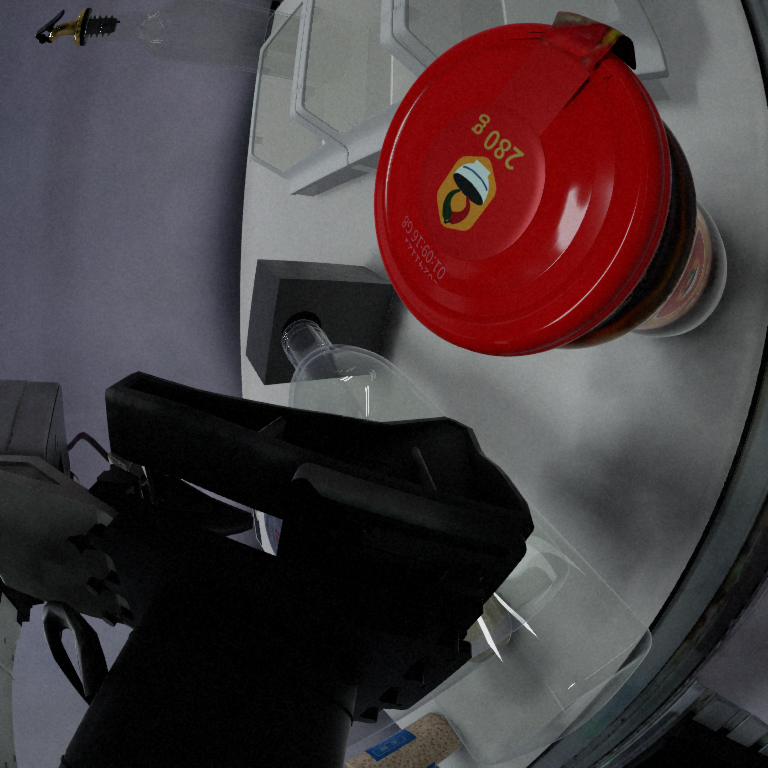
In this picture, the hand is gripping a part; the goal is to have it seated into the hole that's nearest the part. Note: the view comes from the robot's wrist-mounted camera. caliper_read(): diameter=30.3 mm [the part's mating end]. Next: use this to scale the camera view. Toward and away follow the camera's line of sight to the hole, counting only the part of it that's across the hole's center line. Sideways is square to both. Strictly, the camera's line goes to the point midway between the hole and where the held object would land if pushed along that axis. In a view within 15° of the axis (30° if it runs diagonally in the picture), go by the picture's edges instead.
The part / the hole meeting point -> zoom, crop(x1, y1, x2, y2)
crop(220, 270, 400, 450)
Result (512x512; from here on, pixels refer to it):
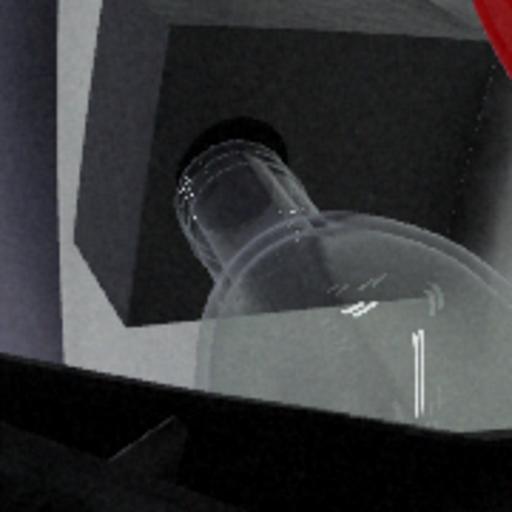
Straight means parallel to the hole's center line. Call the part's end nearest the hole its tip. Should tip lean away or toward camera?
toward
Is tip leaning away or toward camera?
away
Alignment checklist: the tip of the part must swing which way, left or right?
left
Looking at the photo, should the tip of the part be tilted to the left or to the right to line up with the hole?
To the left.
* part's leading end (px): (230, 192)
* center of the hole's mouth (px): (233, 173)
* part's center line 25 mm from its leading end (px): (260, 237)
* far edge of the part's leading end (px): (264, 228)
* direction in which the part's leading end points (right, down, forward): [-0.45, -0.51, 0.73]
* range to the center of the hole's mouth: 28.3 cm
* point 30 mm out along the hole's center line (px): (283, 227)
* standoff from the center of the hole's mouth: 0.58 cm
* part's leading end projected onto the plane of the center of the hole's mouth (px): (222, 183)
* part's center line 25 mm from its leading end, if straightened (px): (273, 239)
